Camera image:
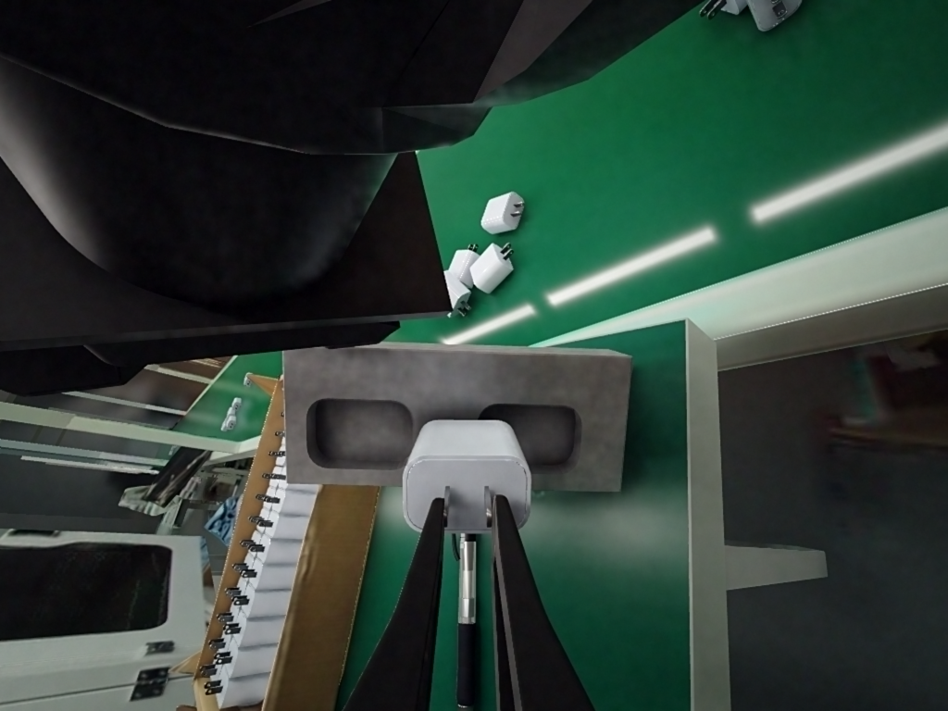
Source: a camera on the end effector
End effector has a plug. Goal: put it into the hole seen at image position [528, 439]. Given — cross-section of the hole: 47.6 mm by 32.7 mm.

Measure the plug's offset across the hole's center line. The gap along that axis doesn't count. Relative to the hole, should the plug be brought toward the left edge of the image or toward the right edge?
It should be brought toward the right edge.
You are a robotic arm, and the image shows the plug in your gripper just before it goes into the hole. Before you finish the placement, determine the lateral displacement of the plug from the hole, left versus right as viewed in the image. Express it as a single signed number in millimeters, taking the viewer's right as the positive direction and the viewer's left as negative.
-28.0 mm
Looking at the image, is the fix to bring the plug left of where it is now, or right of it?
The fix is to bring it right.
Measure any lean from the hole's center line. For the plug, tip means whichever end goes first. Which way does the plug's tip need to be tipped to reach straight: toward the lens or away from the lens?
Toward the lens, by 2°.
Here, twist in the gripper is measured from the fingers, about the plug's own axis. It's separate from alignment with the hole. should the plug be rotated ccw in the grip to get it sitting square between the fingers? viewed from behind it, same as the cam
no
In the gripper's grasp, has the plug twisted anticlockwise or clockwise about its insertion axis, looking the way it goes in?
Anticlockwise
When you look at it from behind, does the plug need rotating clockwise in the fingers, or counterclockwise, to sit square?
clockwise
